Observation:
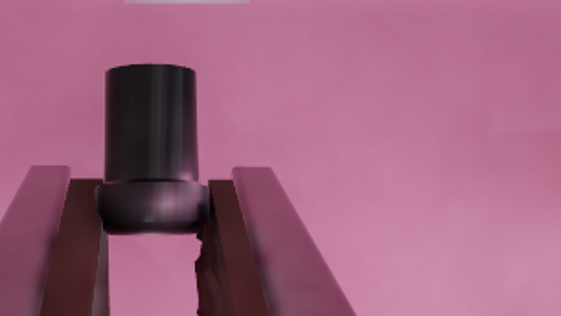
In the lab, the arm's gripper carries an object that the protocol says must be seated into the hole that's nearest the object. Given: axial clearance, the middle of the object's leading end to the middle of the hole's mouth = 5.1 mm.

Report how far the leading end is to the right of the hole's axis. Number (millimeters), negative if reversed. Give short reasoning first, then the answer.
Leading end at (150, 74), hole at (187, 2)
Gap along the axis ≈ 5.1 mm
Pushed straight in, it lands at (149, 2)
Its miss has a component of 37.9 px to the left
Scale that way ≈ 13.36 px/mm
Offset = 37.9 / 13.36 = 2.8 mm
Final answer: -2.8

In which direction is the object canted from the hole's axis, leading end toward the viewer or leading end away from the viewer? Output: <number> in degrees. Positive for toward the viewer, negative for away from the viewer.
-17

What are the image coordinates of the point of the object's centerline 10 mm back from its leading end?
(152, 207)

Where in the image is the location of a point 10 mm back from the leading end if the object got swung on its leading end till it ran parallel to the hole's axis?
(151, 204)
